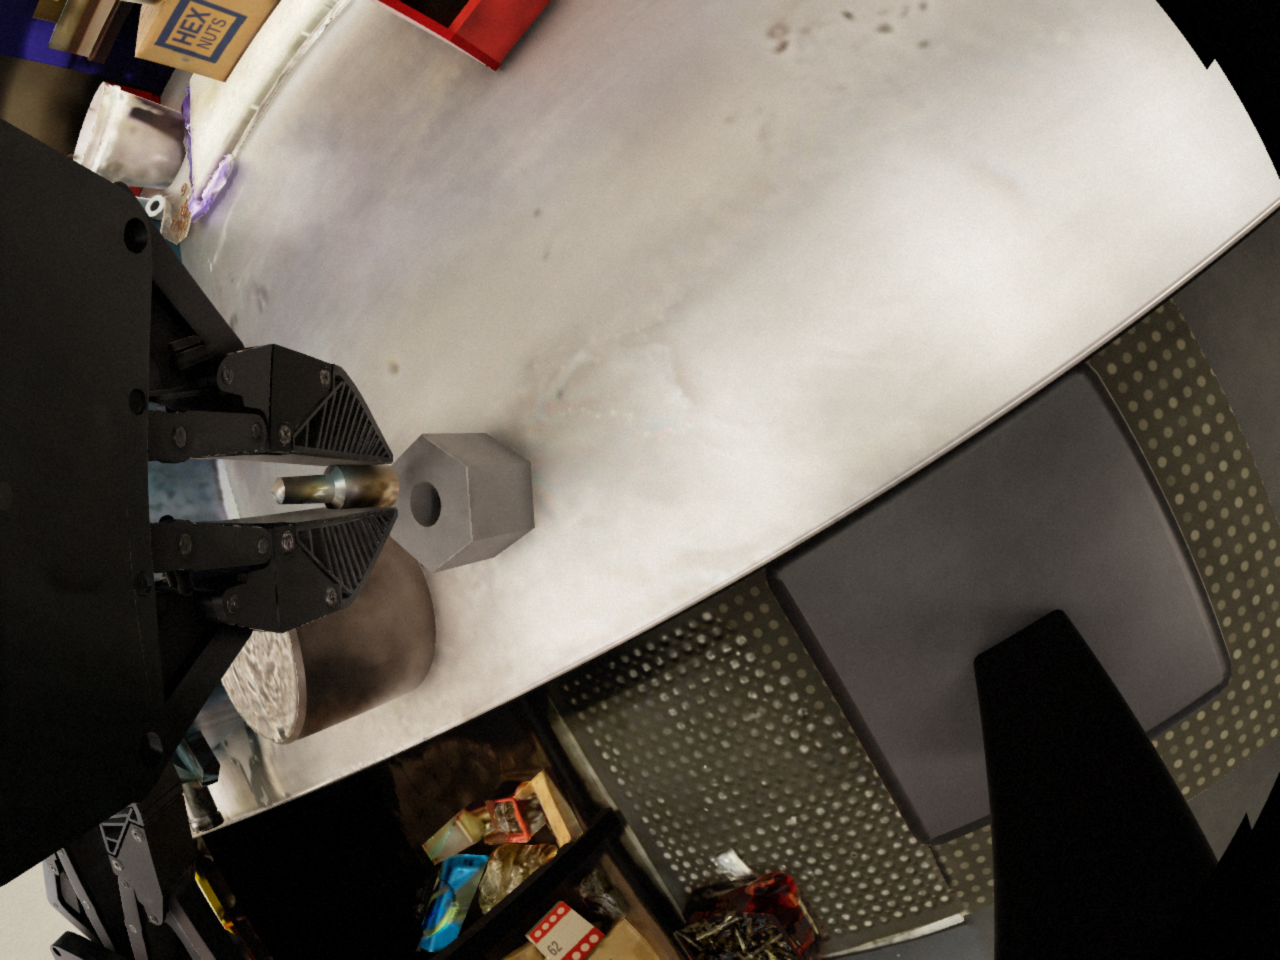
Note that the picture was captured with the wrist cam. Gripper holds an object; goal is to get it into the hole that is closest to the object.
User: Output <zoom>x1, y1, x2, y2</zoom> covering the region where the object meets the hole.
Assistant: <zoom>160, 350, 470, 660</zoom>
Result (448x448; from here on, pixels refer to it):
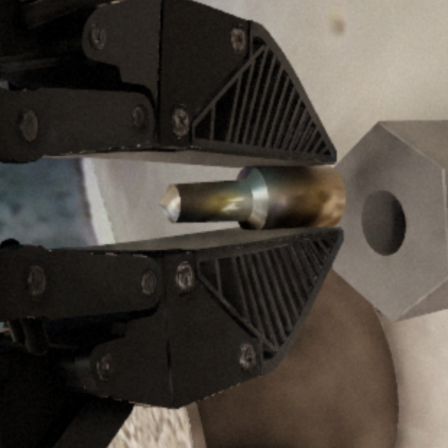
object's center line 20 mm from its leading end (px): (256, 199)
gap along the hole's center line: 11 mm

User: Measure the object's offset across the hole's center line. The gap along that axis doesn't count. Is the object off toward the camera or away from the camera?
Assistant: away from the camera

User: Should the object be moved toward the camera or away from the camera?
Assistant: toward the camera
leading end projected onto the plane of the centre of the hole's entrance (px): (359, 193)
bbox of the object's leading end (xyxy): [307, 164, 345, 228]
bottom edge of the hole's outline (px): (387, 255)

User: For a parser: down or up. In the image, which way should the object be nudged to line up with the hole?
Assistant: down

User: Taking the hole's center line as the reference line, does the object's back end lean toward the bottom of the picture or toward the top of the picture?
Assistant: up
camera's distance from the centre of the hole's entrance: 21.4 cm
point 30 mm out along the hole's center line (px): (283, 236)
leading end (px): (326, 196)
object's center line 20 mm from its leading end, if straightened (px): (258, 203)
